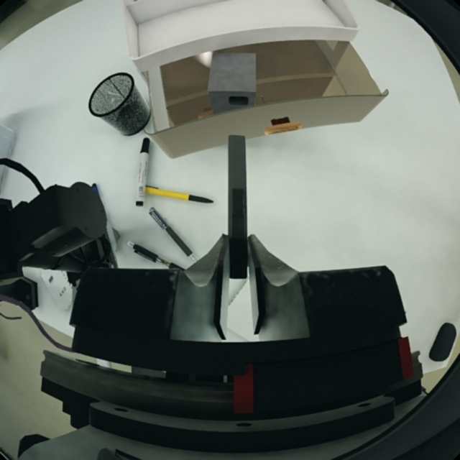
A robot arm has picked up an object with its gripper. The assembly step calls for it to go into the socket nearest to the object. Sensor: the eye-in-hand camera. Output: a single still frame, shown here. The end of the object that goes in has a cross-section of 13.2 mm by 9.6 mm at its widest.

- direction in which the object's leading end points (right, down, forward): [0.00, -0.99, 0.11]
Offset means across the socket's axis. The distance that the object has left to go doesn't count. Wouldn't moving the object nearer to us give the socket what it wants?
No
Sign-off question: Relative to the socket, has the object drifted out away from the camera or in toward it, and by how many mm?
In toward the camera, 9.5 mm
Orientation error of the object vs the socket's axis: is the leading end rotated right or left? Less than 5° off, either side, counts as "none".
none
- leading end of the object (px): [236, 137]
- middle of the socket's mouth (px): [238, 100]
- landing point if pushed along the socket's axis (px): [238, 94]
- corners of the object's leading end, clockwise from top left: [228, 133], [245, 134], [244, 140], [227, 139]
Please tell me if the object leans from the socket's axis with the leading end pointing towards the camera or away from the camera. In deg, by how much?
away, 4.7°
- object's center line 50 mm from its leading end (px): [237, 199]
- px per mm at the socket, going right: 1.1
